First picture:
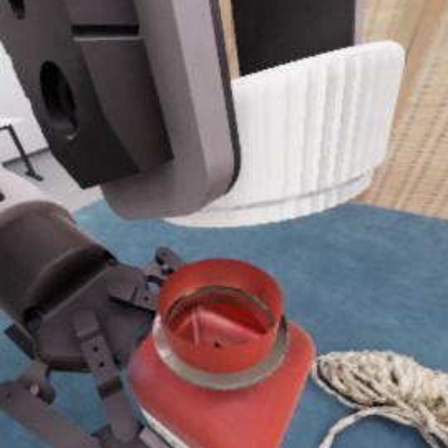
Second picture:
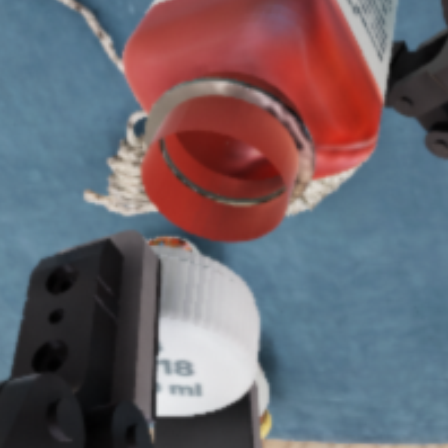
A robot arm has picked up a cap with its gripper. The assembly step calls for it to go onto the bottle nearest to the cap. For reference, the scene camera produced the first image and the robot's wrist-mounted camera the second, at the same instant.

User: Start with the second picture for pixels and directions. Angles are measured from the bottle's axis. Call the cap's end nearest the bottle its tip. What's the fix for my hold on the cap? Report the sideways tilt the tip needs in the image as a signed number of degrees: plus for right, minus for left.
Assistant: 11°

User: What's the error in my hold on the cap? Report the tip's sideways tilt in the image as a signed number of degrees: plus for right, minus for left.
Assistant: -11°

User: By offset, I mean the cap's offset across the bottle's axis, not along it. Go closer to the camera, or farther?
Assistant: Closer.

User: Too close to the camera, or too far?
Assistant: Too far.

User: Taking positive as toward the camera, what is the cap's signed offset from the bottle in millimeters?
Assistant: -7.0 mm

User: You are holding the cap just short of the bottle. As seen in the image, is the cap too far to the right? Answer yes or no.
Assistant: No

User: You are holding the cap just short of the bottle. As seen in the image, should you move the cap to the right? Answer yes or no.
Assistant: Yes
